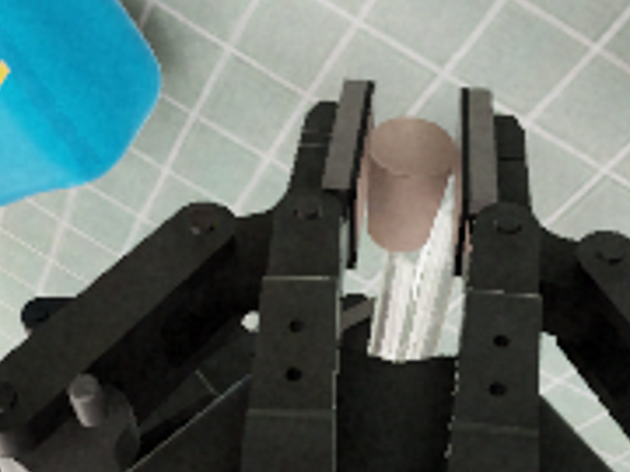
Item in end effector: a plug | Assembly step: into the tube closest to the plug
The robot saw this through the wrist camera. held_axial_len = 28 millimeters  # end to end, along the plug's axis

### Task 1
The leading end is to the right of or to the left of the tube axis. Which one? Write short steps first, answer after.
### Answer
Leading end at (398, 229), tube at (426, 236)
Gap along the axis ≈ 4.5 mm
Pushed straight in, it lands at (396, 241)
Its miss has a component of 28.4 px to the left
Scale that way ≈ 4.16 px/mm
Offset = 28.4 / 4.16 = 6.8 mm
Answer: left

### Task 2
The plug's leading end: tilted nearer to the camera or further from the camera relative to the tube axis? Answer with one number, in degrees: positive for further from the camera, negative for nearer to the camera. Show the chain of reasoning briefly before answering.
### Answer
Leading end at (398, 229)
20 mm back along its center line: (408, 169)
If it were straight, that would be at (408, 173)
The difference has a component of 3.1 px further from the camera
At about 3.29 px/mm, that's 3.1 / 3.29 = 0.9 mm
Its back end leans asin(0.9 / 20) = 3° that way, so its leading end points nearer to the camera
Answer: -3
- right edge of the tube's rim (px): (460, 243)
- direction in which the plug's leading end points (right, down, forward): [-0.14, 0.80, 0.58]
